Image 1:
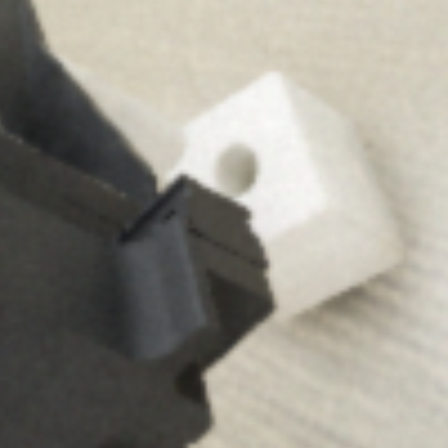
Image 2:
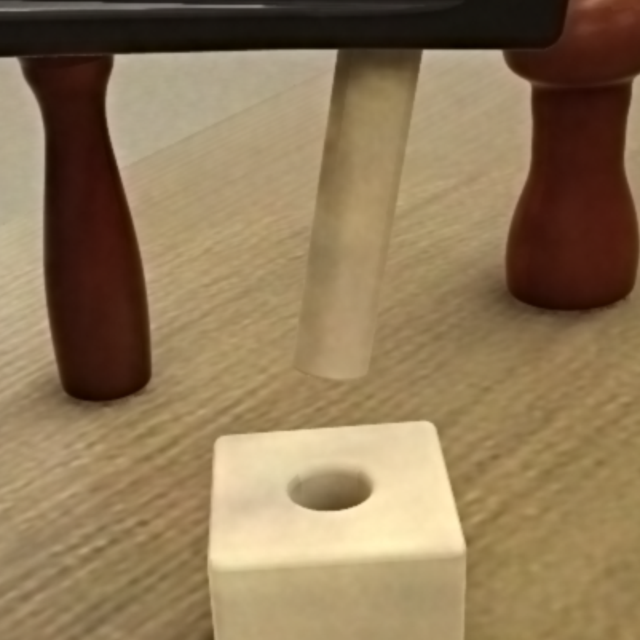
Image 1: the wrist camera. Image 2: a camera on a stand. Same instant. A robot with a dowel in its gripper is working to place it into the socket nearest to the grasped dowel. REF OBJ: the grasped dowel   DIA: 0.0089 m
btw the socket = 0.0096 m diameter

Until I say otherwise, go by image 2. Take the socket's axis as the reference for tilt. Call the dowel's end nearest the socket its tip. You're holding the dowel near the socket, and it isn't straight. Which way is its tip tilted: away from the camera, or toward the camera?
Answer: toward
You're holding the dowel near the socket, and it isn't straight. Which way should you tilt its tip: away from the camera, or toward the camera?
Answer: away
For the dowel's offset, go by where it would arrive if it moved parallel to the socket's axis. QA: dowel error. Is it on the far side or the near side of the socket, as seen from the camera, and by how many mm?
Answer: Far side, 4.1 mm
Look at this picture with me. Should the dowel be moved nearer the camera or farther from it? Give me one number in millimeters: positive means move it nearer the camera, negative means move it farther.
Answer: +4.1 mm
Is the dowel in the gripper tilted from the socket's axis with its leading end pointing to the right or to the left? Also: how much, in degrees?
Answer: left, 10°
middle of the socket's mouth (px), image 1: [234, 169]
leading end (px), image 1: [171, 150]
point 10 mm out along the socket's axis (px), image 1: [201, 149]
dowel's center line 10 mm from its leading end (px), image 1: [128, 125]
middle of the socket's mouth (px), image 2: [329, 485]
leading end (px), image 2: [329, 369]
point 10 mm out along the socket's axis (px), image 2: [327, 412]
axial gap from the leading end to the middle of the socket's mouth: 13.5 mm
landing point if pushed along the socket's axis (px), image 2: [332, 467]
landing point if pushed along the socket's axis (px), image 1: [216, 176]
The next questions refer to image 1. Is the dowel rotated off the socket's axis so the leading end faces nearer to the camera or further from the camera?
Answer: nearer
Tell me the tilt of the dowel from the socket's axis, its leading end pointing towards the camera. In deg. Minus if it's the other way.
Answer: 14
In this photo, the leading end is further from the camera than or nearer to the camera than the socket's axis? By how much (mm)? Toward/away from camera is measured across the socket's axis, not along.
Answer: further, 3.0 mm
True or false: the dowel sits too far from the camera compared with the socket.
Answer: True
